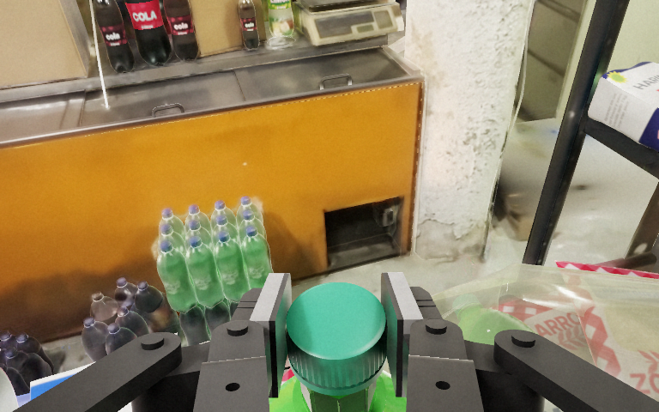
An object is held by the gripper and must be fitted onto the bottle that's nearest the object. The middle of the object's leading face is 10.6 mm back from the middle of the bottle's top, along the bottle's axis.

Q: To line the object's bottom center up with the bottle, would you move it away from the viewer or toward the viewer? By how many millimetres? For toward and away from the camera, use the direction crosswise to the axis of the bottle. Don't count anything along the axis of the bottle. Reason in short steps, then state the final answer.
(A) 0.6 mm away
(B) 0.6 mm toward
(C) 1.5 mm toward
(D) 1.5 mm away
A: Bottom at (337, 350), bottle at (337, 366)
Gap along the axis ≈ 10.6 mm
Pushed straight on, it lands at (339, 370)
Its miss has a component of 4.0 px toward the viewer
Scale that way ≈ 2.61 px/mm
Offset = 4.0 / 2.61 = 1.5 mm
Answer: D
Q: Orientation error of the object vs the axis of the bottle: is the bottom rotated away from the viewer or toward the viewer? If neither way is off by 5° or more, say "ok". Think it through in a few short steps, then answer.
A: Bottom at (337, 350)
10 mm back along its center line: (336, 330)
If it were straight, that would be at (336, 330)
The difference has a component of 0.1 px away from the viewer
At about 2.62 px/mm, that's 0.1 / 2.62 = 0.0 mm
Its upper end leans asin(0.0 / 10) = 0° that way
Answer: ok
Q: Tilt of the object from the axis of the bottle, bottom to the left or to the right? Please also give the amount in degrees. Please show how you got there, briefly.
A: Bottom at (337, 350)
10 mm back along its center line: (336, 330)
If it were straight, that would be at (336, 330)
The difference has a component of 0.2 px to the right
At about 3.27 px/mm, that's 0.2 / 3.27 = 0.1 mm
Its upper end leans asin(0.1 / 10) = 1° that way, so its bottom points to the left
Answer: 1° left
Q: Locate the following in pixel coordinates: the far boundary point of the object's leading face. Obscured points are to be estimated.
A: (335, 312)
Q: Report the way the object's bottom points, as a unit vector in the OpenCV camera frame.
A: [0.05, 0.81, 0.58]
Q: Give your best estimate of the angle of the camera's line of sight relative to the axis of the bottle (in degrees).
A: 35
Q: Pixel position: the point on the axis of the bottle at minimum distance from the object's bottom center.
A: (336, 346)
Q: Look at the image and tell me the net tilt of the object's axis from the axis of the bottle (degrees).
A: 0
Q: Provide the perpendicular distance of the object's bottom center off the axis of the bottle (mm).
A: 1.6
